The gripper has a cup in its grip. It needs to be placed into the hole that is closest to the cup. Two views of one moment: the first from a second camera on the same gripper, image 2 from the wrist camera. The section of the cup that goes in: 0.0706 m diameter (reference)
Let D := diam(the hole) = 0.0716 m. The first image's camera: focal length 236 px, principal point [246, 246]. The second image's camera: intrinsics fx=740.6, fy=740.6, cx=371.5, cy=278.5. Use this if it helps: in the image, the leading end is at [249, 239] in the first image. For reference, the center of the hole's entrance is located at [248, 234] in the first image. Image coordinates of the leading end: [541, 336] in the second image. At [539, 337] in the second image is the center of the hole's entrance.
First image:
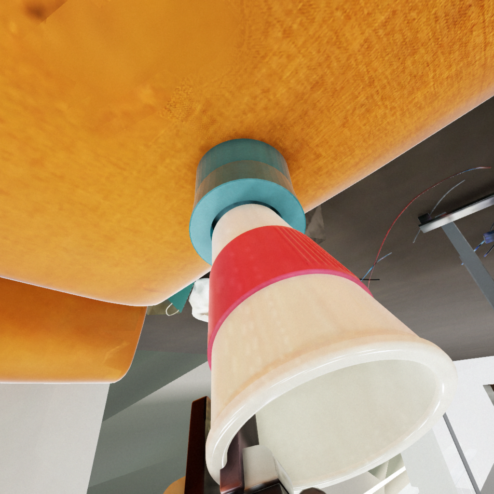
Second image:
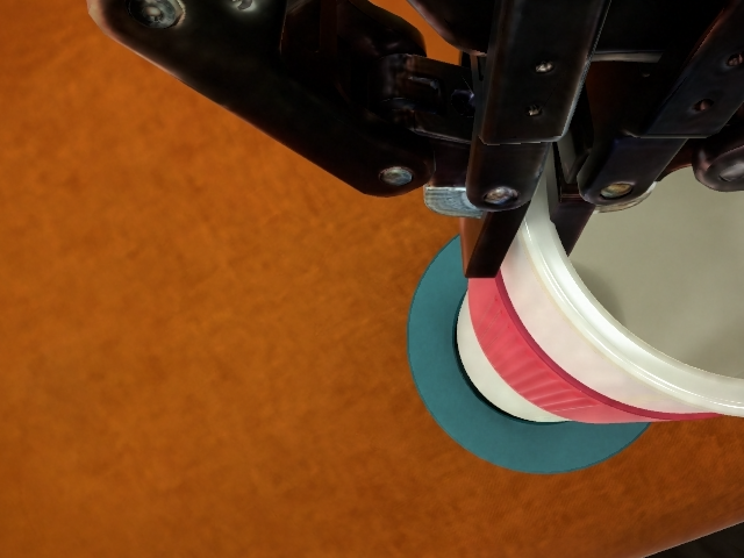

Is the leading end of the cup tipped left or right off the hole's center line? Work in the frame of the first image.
Left
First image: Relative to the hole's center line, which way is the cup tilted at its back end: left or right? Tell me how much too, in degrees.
8° right
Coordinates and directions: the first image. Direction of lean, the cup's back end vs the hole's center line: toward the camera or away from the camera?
Toward
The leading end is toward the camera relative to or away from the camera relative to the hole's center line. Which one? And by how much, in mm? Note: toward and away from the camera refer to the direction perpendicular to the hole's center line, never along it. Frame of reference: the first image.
0.1 mm toward
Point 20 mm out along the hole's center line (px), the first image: [249, 247]
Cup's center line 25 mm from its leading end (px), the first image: [254, 252]
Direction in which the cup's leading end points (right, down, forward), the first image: [-0.18, -0.46, 0.87]
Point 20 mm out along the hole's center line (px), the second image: [542, 334]
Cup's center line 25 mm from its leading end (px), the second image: [557, 323]
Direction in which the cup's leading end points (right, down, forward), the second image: [-0.03, 0.27, 0.96]
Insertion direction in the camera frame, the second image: [0.15, 0.13, 0.98]
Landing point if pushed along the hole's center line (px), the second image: [539, 337]
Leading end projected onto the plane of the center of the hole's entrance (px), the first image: [248, 234]
